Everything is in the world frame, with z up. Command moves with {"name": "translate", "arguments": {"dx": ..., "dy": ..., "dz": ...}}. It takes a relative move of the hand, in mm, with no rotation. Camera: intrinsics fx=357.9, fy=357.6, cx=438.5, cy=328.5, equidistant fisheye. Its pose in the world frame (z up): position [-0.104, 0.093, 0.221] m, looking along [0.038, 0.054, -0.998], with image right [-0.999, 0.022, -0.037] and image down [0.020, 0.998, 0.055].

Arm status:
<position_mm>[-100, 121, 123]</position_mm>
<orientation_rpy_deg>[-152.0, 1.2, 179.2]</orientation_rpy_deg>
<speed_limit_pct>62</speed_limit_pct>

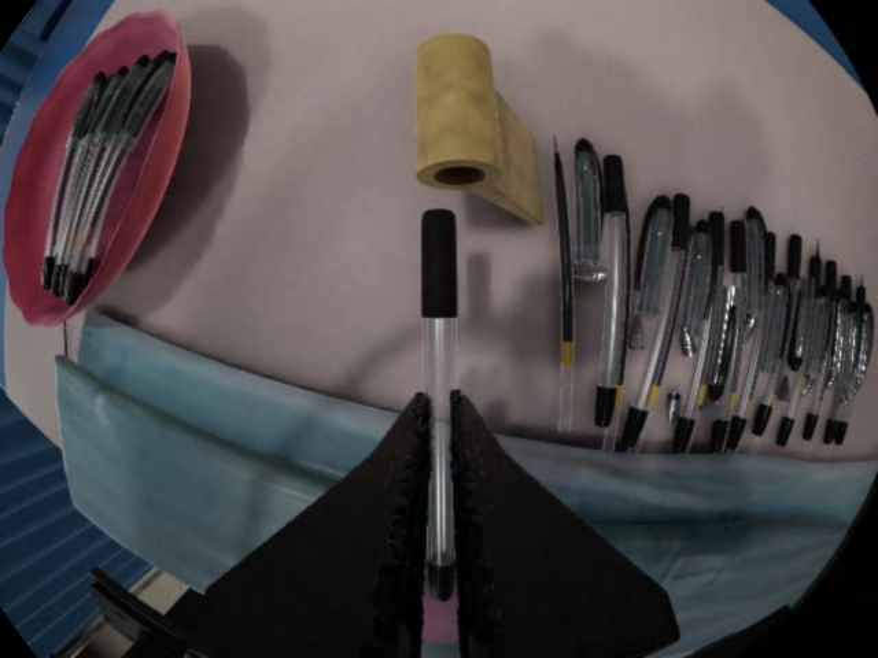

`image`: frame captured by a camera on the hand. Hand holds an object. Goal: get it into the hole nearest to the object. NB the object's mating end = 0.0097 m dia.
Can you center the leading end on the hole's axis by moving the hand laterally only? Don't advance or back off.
{"name": "translate", "arguments": {"dx": -6, "dy": 0, "dz": 2}}
